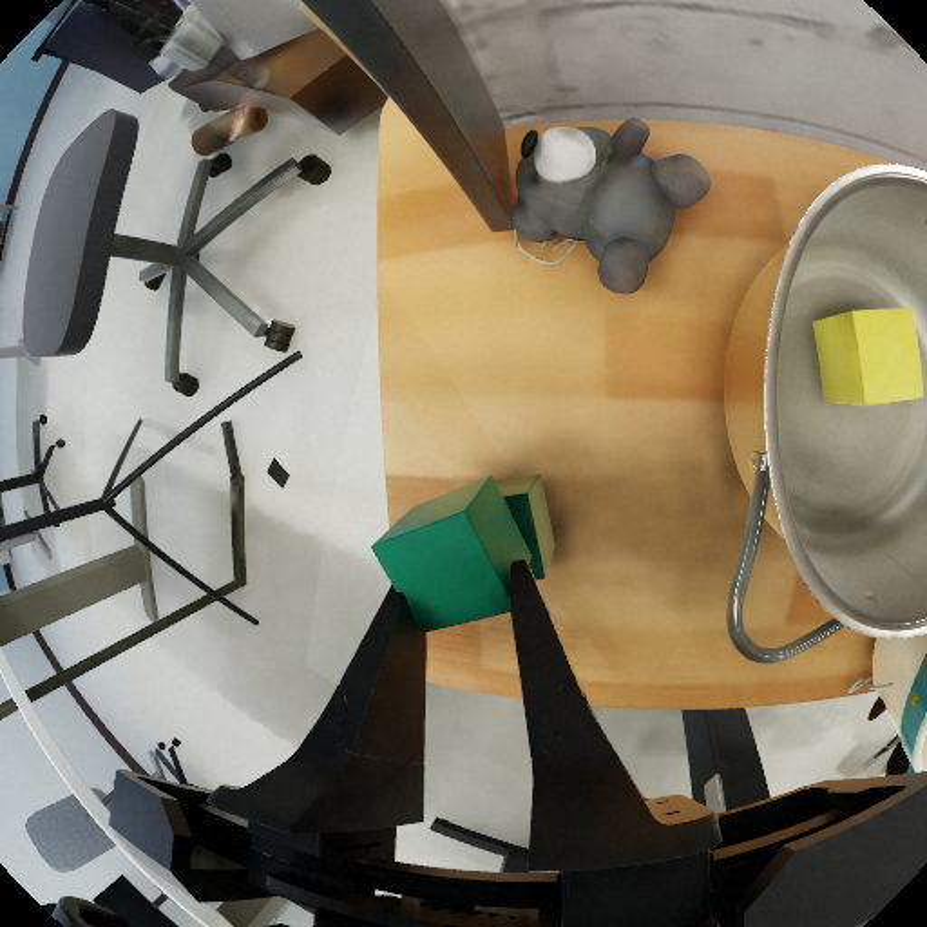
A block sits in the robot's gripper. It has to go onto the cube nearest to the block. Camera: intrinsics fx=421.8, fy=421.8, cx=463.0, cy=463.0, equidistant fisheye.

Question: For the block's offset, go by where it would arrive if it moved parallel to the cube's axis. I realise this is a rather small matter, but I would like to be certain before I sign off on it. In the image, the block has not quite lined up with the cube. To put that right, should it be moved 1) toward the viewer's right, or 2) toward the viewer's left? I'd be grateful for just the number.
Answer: 1
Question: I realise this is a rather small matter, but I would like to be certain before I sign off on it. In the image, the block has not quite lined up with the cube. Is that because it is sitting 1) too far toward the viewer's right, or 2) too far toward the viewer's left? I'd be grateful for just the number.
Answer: 2
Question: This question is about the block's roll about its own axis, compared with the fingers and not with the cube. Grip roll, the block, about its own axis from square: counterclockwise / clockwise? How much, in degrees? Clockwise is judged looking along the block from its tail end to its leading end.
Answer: Counterclockwise, 10.8°
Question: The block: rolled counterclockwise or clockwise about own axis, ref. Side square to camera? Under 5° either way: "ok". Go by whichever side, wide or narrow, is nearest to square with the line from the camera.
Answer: Clockwise
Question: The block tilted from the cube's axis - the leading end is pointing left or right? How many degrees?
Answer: Left, 1.9°
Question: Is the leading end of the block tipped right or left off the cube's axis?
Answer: Left
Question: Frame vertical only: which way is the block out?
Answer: Toward the top
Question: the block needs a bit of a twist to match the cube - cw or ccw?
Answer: cw
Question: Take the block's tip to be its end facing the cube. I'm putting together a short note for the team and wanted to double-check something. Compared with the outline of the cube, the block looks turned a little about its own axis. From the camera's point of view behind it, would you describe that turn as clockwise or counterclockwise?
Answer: Counterclockwise
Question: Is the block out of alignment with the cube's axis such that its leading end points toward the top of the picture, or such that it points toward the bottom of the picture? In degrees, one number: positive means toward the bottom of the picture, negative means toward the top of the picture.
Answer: -5.4
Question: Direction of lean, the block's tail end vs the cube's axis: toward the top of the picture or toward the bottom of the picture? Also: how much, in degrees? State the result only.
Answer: Down, 5.4°
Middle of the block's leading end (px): [471, 531]
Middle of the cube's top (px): [492, 543]
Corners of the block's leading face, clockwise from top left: [412, 506], [492, 473], [532, 557], [452, 581]
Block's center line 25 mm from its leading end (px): [445, 571]
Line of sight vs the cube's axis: 25.7°
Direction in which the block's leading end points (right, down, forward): [0.28, -0.27, 0.92]
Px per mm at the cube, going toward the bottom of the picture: 2.9
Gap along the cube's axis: 4.2 mm
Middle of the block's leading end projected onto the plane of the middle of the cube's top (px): [475, 527]
